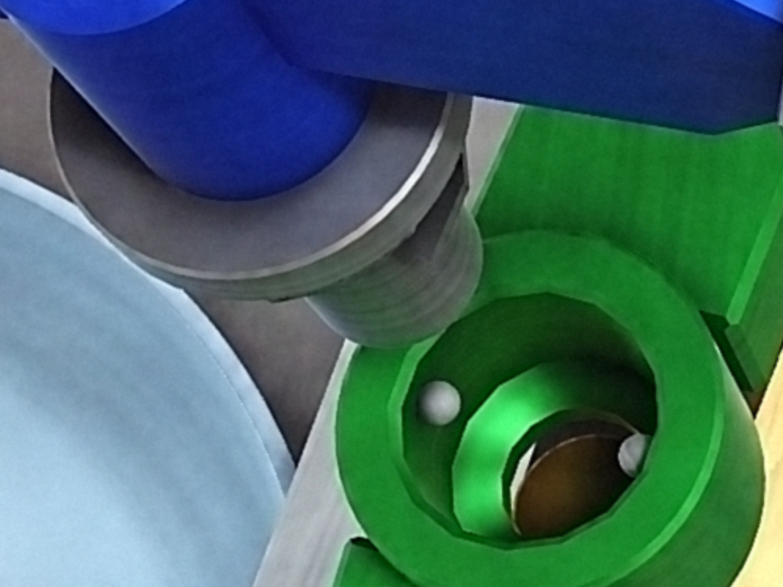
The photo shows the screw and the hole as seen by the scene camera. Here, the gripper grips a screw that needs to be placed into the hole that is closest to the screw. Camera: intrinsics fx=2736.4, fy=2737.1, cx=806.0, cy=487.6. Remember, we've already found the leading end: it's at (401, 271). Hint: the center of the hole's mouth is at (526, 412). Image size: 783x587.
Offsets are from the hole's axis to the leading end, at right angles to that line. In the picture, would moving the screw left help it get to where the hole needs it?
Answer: No

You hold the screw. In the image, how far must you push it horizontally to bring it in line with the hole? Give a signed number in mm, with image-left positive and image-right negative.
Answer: -2.4 mm

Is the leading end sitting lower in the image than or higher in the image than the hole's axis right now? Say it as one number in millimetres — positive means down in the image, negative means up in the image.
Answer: -1.6

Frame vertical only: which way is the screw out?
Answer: Toward the top

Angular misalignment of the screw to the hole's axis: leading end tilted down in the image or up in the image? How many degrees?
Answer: 1° up

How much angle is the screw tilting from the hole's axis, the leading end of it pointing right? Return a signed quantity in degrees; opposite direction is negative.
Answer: -1
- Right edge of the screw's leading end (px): (488, 266)
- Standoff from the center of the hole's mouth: 24.5 mm
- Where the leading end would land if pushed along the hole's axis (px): (496, 394)
